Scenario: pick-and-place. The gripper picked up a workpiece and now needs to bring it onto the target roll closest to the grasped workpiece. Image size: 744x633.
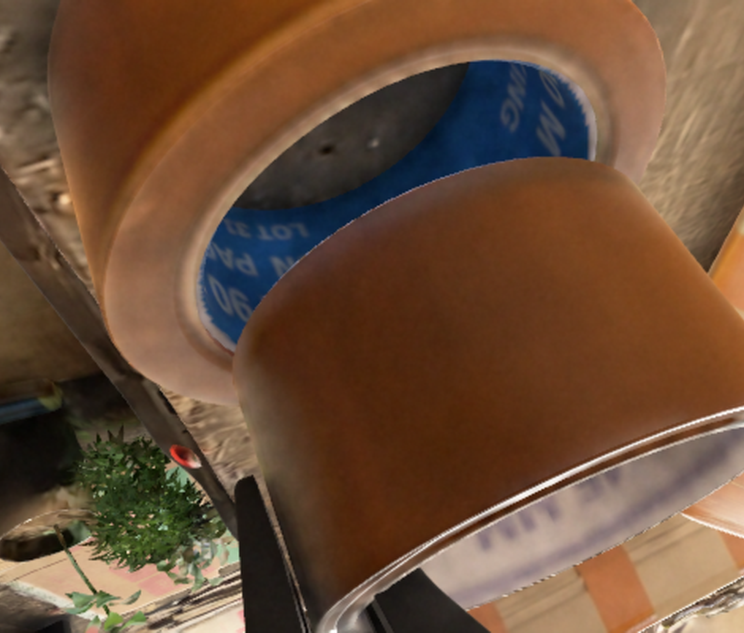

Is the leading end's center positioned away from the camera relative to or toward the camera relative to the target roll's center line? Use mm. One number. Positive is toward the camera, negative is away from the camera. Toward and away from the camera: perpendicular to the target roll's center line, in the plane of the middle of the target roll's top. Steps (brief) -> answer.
Leading end at (448, 320), target roll at (410, 247)
Gap along the axis ≈ 7.2 mm
Pushed straight on, it lands at (432, 293)
Its miss has a component of 50.9 px away from the camera
Scale that way ≈ 2.6 px/mm
Offset = 50.9 / 2.6 = 19.6 mm
Final answer: -19.6
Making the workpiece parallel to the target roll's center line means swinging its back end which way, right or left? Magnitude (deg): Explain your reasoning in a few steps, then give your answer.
Leading end at (448, 320)
30 mm back along its center line: (512, 452)
If it were straight, that would be at (521, 449)
The difference has a component of 9.3 px left
At about 5.49 px/mm, that's 9.3 / 5.49 = 1.7 mm
Its back end leans asin(1.7 / 30) = 3° that way, so its leading end points right
Final answer: Right, 3 degrees
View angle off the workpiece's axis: 63 degrees
